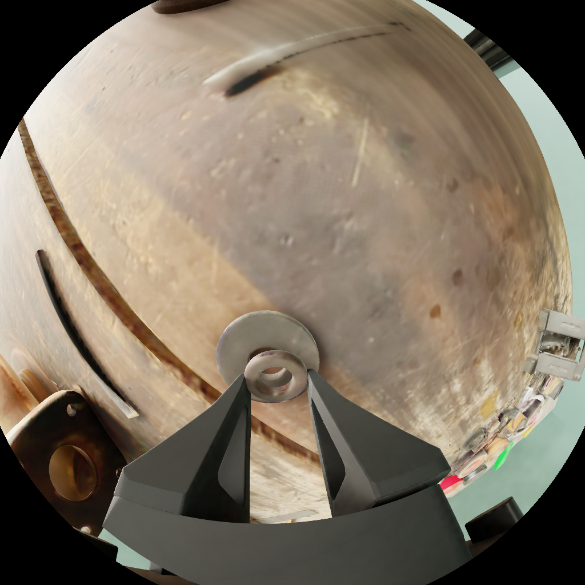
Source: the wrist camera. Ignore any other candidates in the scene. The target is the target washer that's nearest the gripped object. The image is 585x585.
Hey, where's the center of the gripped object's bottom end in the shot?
(275, 374)
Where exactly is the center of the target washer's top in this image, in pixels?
(267, 364)
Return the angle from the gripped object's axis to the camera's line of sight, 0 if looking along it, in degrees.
43°
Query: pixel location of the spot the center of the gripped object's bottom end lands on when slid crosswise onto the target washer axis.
(266, 373)
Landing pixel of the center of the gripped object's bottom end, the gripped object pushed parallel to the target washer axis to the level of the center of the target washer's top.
(276, 366)
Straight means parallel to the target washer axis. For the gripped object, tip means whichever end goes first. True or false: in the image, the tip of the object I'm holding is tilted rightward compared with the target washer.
False
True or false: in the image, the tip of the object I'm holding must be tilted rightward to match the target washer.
True
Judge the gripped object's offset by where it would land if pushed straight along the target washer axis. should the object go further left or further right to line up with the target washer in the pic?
further left
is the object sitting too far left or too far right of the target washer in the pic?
too far right
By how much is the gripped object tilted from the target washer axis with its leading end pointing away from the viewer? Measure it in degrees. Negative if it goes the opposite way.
-6
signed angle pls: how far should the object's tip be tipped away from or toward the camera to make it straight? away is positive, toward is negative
+6°
